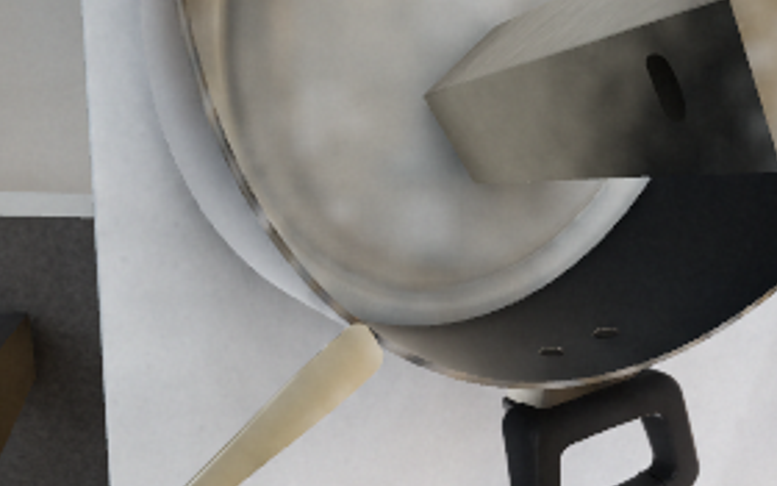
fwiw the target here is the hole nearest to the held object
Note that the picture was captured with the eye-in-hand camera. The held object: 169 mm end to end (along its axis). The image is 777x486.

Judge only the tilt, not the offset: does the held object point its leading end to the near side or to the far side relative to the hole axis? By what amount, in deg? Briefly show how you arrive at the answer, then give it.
If it were straight, the held object would be seen about 80° from end-on
It's seen about 68° from end-on
Its back end leans 80 - 68 = 12° to the near side, so its leading end points to the far side
So: 12 degrees to the far side

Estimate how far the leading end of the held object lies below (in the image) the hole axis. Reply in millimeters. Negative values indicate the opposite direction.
-3.5

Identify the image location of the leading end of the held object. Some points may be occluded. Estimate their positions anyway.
(374, 339)

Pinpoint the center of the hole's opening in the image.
(667, 88)

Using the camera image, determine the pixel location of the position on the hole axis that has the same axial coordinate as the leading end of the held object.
(384, 349)

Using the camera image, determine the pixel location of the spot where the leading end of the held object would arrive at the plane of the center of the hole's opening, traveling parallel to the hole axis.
(651, 83)
